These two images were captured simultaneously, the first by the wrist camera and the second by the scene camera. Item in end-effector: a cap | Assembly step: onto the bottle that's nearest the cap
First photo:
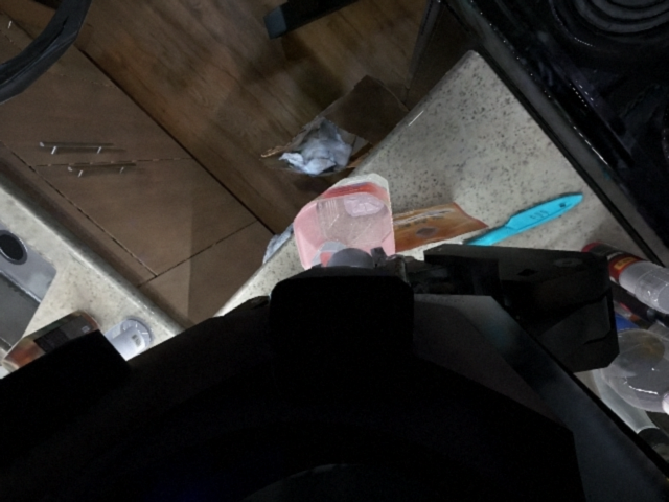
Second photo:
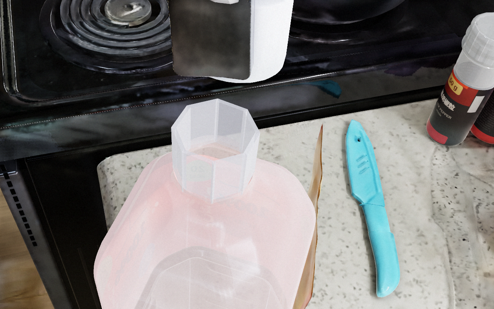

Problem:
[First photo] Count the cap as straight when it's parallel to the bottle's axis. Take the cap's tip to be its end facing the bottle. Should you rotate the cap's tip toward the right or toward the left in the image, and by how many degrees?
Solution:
Toward the right, 9°

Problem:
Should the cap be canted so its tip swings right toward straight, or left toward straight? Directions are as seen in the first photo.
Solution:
Right

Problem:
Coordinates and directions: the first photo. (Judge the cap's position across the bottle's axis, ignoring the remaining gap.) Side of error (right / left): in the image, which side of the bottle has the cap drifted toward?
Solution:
Right

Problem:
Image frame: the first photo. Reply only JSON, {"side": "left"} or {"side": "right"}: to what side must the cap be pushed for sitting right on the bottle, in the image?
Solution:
{"side": "left"}

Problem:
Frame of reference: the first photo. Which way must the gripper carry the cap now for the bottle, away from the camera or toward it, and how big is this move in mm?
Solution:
Away from the camera, 10.2 mm.

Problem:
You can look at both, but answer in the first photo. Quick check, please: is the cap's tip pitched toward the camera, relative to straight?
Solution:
No

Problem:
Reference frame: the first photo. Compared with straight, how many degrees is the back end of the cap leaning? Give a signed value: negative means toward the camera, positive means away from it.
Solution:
-3°

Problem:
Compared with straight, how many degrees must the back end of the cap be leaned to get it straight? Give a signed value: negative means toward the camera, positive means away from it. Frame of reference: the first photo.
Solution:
+3°
